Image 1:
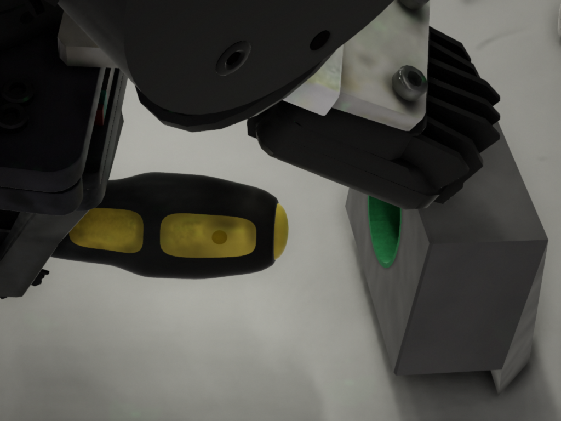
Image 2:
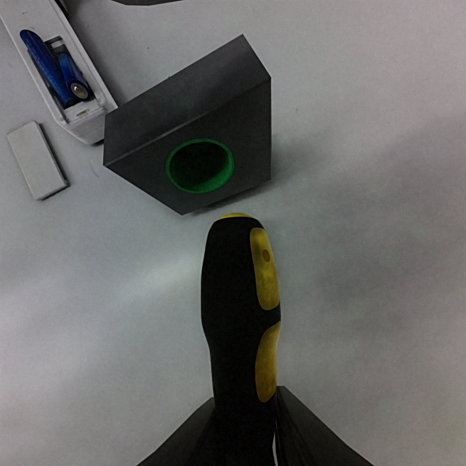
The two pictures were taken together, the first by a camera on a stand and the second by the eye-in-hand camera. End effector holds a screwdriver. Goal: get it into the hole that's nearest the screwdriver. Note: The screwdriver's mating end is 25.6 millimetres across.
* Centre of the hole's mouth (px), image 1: [383, 209]
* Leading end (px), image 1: [288, 232]
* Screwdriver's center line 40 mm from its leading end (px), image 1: [125, 223]
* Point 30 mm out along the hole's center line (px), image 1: [267, 212]
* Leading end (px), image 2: [235, 214]
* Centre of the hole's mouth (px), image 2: [202, 171]
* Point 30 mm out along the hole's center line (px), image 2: [217, 231]
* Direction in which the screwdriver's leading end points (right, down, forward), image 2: [-0.05, -0.99, 0.15]
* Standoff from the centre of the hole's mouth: 26.4 mm
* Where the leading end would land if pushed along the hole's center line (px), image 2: [218, 160]
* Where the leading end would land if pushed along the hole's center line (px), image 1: [392, 228]
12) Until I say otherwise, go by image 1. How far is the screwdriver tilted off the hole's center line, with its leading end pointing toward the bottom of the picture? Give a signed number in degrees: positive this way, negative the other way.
4.9
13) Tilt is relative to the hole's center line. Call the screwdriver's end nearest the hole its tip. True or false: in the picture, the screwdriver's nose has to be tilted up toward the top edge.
True
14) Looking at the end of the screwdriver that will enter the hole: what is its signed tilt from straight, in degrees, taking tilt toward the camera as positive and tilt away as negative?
16.4°
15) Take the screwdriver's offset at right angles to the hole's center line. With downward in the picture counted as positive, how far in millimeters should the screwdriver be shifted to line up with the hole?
-4.9 mm
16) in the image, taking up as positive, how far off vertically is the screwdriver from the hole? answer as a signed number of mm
-4.9 mm
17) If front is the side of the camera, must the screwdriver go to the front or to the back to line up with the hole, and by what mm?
To the back, 7.2 mm.
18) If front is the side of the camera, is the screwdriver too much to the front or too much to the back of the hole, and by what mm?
Too much to the front, 7.2 mm.
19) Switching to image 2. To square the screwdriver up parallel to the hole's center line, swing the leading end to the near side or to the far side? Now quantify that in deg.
Far side, 11.0°
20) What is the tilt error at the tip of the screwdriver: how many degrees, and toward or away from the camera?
11.0° toward the camera
